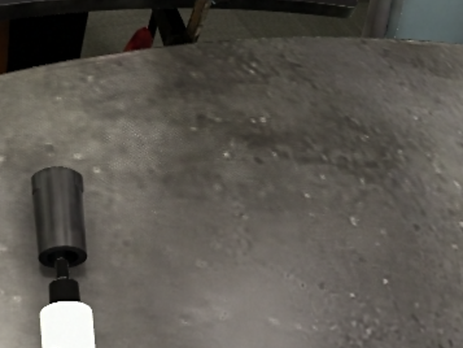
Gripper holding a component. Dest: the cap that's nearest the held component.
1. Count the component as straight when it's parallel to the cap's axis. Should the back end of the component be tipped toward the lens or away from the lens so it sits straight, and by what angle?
Away from the lens, 5.2°

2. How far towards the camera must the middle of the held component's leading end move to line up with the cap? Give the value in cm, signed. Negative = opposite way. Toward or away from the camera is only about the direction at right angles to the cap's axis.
-0.5

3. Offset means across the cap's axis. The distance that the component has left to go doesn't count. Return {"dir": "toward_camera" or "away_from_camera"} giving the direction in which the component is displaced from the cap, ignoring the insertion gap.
{"dir": "toward_camera"}

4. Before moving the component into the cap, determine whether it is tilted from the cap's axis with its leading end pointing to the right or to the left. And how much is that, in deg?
left, 0.6°

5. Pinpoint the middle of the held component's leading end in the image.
(61, 256)

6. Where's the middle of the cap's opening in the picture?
(62, 257)

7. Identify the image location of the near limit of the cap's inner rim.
(62, 249)

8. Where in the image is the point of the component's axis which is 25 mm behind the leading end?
(66, 325)

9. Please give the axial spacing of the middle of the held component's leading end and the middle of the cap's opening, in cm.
0.3 cm

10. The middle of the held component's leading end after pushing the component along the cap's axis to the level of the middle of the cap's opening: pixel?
(60, 250)

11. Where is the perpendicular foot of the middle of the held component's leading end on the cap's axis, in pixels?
(63, 264)
